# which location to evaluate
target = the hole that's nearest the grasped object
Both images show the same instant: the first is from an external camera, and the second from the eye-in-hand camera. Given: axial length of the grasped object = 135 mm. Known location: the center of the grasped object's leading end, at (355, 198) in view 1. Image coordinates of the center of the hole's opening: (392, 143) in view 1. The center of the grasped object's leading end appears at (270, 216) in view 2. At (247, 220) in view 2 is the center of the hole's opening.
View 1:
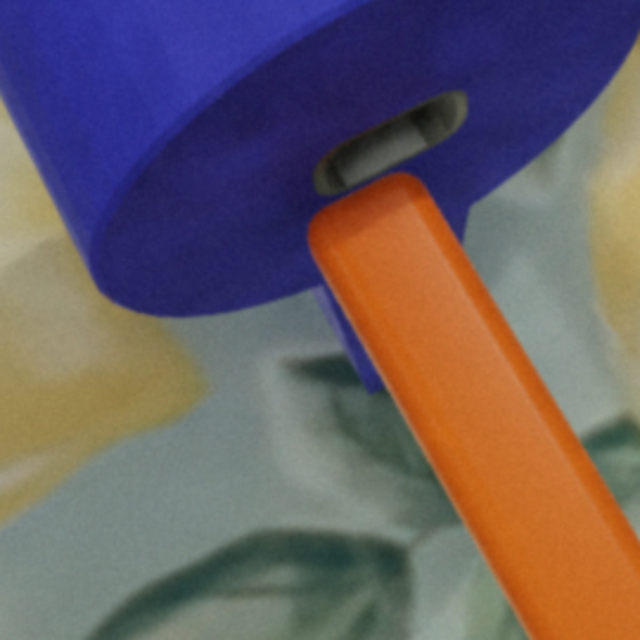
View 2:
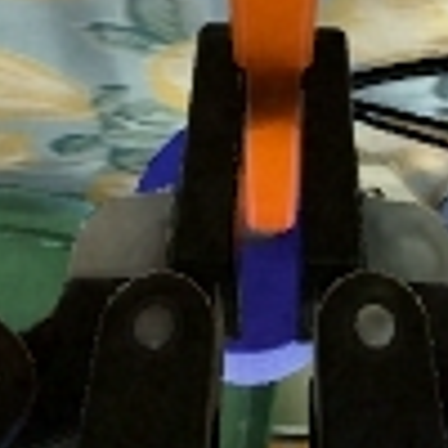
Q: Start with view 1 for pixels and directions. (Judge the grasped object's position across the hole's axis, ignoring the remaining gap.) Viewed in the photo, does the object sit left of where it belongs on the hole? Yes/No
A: Yes
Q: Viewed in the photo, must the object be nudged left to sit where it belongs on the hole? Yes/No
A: No
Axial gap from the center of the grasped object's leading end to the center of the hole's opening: 3.0 mm
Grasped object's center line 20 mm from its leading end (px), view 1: (470, 393)
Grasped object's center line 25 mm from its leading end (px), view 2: (271, 183)
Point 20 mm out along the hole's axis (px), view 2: (246, 194)
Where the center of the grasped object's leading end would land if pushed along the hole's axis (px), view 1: (339, 170)
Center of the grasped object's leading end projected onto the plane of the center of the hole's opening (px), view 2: (270, 220)
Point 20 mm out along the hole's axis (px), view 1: (506, 332)
